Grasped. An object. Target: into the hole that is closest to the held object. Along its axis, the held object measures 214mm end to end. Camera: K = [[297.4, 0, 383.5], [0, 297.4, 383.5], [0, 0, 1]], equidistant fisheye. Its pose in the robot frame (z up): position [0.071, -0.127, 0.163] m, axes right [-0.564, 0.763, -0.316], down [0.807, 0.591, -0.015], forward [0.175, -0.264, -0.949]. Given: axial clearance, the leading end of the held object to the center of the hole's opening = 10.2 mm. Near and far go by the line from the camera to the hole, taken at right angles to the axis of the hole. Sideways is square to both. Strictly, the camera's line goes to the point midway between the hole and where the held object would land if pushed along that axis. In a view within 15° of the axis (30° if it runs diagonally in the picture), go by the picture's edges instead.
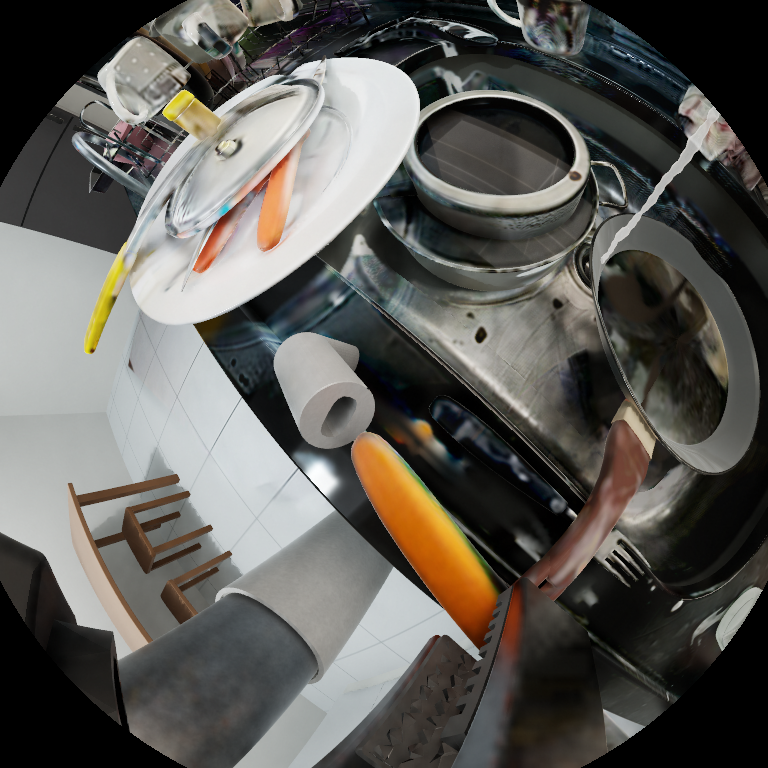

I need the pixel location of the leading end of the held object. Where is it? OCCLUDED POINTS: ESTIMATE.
(360, 441)

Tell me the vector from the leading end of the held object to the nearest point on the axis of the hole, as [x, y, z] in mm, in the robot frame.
[-1.2, -3.1, 4.9]

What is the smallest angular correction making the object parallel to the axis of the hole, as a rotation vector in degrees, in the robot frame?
[-1, 0, 0]

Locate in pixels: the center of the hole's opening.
(338, 417)

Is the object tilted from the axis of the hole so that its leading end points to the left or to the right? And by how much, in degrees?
0°

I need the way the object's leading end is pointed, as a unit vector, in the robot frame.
[0.00, -0.84, -0.54]

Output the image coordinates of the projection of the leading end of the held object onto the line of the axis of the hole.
(350, 435)

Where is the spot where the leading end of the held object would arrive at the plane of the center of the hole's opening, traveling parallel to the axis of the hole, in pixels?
(349, 424)

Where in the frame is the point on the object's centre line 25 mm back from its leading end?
(396, 492)

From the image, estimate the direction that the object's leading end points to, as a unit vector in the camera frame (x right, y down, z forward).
[-0.47, -0.49, 0.74]

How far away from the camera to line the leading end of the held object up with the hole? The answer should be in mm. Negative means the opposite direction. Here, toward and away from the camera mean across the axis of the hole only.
-5.6

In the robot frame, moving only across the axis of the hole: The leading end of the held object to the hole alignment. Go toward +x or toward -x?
-x
